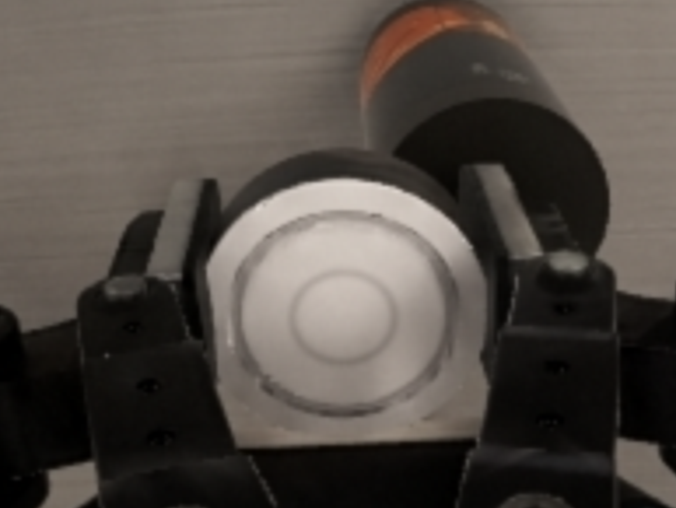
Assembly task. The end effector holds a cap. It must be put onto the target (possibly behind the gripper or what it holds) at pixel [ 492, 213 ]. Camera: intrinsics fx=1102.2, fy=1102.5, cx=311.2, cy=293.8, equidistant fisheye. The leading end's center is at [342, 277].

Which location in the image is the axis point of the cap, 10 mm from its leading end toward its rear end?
[343, 309]
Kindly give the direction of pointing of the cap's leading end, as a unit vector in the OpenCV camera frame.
[0.02, -0.46, 0.89]
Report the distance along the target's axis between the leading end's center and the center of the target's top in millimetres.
23 mm
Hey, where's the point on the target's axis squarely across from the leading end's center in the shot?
[513, 273]
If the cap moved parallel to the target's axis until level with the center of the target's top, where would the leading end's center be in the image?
[341, 217]
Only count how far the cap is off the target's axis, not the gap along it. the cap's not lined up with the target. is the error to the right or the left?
to the left
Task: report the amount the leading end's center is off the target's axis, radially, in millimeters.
25 mm
